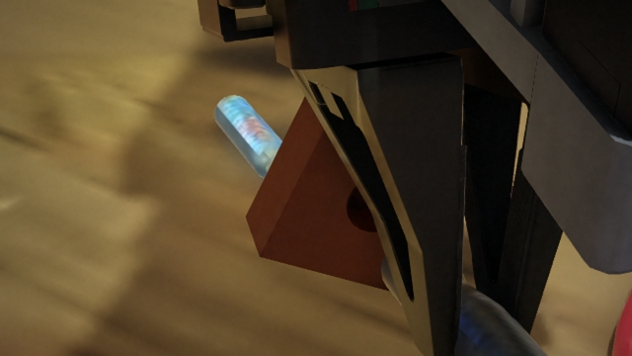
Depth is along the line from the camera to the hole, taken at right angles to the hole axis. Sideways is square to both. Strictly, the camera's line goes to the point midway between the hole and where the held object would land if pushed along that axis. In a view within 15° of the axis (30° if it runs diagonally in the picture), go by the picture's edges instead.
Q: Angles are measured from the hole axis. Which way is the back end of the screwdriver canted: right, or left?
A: It's canted right.
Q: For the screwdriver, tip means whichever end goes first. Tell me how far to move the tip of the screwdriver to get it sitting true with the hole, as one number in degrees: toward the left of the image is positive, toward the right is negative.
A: -8°
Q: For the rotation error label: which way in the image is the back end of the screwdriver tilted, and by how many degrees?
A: Right, 8°
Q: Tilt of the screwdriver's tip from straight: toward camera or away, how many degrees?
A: Away, 9°
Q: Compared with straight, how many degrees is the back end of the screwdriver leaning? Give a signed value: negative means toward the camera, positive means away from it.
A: -9°
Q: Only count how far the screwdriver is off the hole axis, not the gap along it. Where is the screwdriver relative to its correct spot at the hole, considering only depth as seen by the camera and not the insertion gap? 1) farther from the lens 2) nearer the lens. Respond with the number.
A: 1
